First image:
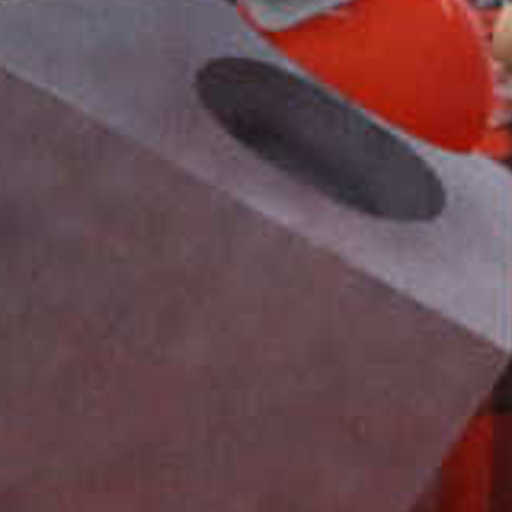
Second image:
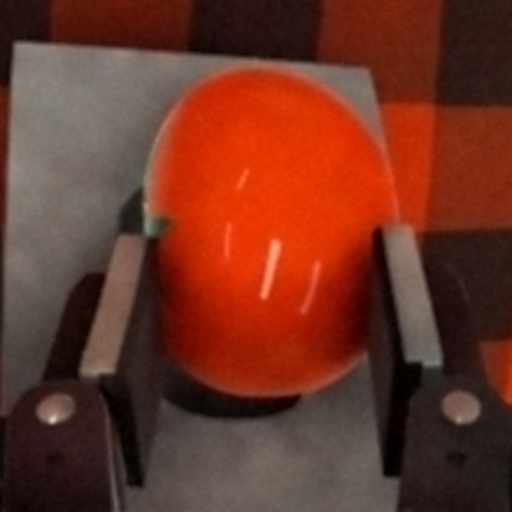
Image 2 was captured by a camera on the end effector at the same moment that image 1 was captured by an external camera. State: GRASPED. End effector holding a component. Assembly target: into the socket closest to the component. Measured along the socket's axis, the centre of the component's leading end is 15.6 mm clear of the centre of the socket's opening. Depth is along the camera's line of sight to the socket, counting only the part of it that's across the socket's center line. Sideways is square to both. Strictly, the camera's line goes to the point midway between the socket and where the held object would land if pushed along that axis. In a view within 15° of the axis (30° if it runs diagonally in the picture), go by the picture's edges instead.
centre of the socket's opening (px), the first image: (326, 137)
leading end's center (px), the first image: (357, 79)
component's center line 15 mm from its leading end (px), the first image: (397, 23)
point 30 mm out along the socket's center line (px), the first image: (399, 27)
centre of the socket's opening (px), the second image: (234, 264)
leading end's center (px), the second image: (266, 235)
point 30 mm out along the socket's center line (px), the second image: (279, 189)
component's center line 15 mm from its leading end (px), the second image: (279, 193)
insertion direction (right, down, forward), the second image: [-0.25, 0.53, 0.81]
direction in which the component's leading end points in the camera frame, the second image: [-0.12, 0.55, 0.82]
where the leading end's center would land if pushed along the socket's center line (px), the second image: (243, 271)
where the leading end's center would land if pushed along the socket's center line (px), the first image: (319, 137)

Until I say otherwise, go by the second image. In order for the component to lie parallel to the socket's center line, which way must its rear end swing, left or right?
right

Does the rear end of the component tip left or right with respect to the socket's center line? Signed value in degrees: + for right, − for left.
-7
